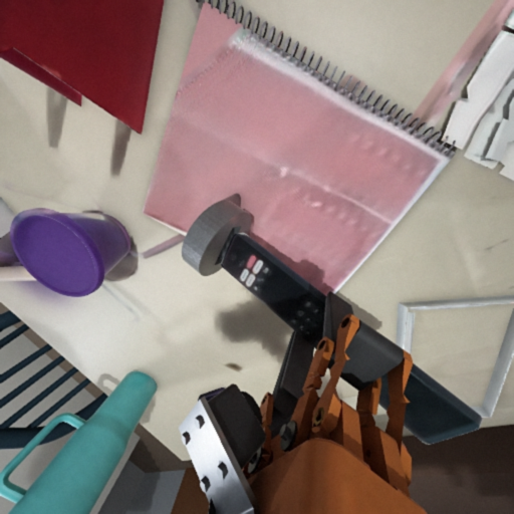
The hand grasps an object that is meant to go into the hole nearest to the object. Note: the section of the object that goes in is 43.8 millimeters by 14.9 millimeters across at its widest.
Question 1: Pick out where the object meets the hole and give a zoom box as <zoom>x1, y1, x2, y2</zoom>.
<zoom>160, 170, 330, 340</zoom>
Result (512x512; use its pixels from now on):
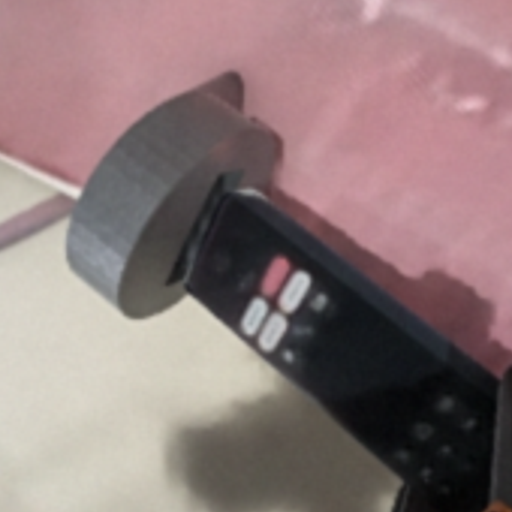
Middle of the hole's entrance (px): (204, 228)
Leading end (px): (212, 235)
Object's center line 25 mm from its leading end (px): (266, 279)
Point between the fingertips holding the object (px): (481, 452)
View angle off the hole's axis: 69.4 degrees
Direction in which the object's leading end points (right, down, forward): [-0.75, -0.60, 0.27]
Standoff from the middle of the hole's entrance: 4 mm
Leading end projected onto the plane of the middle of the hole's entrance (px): (204, 228)
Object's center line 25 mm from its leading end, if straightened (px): (268, 277)

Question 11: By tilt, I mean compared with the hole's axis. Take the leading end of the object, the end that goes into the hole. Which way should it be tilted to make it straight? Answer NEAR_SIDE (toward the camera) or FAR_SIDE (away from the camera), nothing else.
NEAR_SIDE

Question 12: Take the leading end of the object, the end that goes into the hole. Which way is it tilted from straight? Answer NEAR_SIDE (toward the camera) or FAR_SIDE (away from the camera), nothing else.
FAR_SIDE

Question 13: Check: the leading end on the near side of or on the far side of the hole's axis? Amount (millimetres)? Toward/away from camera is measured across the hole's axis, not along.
Unclear from this view: somewhere between 11 mm to the near side and 1 mm to the far side. A closer look or another angle would help.

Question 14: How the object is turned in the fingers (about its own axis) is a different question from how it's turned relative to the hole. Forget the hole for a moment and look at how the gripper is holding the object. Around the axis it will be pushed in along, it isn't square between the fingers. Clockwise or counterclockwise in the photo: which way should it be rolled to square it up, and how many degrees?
clockwise, 6.2 degrees

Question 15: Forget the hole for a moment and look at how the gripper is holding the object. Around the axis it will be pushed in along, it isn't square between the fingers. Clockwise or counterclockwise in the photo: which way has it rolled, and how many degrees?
counterclockwise, 6.2 degrees

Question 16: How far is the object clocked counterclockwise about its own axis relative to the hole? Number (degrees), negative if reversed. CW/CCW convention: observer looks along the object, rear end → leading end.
6.7

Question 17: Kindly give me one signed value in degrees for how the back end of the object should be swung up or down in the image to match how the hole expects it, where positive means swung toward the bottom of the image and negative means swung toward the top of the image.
-2.2°

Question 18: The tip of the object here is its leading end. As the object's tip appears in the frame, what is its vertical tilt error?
Tip tilted up
